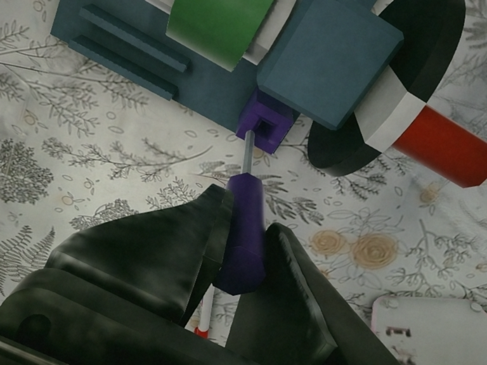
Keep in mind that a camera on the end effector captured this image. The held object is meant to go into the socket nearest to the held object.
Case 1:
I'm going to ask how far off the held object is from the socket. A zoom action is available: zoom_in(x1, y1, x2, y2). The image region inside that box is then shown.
zoom_in(200, 80, 300, 180)
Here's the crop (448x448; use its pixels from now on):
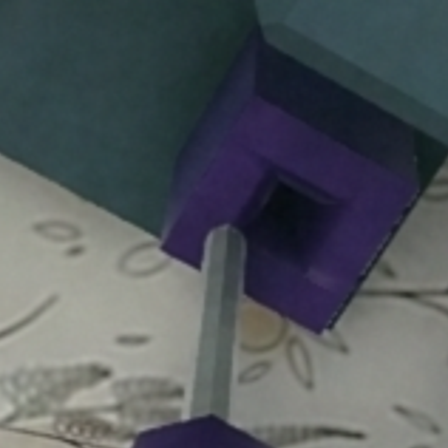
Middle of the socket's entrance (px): (288, 219)
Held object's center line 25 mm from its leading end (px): (220, 297)
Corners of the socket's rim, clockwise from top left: (273, 166), (345, 206), (302, 271), (231, 233)
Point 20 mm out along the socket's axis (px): (286, 281)
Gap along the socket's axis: 5 mm
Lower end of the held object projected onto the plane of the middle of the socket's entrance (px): (227, 225)
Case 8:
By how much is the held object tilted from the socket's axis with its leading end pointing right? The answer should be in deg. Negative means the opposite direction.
0
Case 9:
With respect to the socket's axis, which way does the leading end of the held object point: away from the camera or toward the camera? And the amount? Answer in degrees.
7 degrees away
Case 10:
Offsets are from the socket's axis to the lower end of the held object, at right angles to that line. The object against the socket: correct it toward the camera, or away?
toward the camera
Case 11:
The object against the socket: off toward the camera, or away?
away
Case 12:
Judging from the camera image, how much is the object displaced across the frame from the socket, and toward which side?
8 mm toward the left
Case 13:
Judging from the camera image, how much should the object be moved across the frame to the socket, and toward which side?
8 mm toward the right
